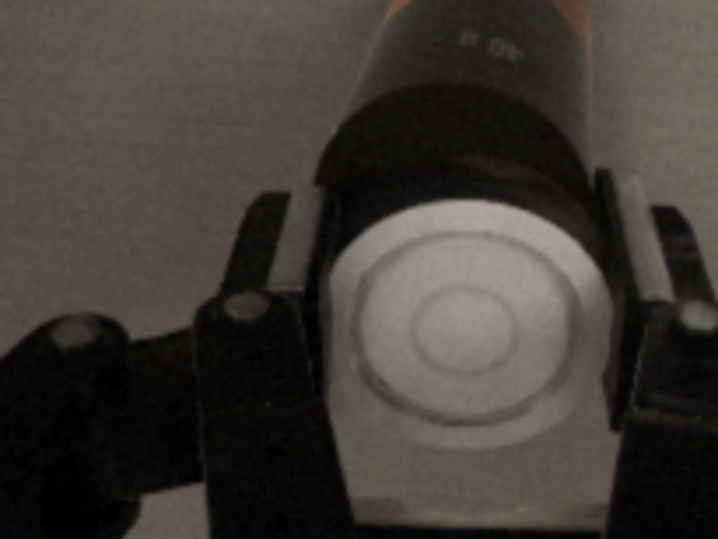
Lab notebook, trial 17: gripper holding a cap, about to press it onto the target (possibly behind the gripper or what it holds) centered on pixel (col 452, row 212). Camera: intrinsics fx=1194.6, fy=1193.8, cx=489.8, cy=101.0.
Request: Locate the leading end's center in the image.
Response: [466, 279]

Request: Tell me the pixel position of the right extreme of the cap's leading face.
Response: [604, 298]

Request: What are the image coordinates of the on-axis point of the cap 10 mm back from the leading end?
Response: [465, 320]

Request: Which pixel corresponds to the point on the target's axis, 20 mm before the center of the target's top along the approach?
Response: [436, 289]

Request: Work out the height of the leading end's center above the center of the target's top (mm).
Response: 1.9

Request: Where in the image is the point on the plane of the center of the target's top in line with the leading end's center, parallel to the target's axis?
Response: [467, 272]

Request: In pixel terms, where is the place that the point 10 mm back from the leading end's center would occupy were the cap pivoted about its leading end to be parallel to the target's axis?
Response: [460, 319]

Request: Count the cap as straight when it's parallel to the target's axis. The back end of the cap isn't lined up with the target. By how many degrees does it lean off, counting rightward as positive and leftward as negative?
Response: +5°

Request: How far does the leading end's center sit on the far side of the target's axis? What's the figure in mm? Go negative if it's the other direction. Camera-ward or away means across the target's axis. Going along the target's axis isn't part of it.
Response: 9.4

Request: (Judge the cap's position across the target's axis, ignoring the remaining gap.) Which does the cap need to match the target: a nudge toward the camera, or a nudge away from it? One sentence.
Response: It needs a nudge toward the camera.

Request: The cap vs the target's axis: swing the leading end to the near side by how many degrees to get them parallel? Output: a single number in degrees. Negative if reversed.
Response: -1

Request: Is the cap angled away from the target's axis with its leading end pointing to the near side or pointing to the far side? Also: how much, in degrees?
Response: 1° to the near side
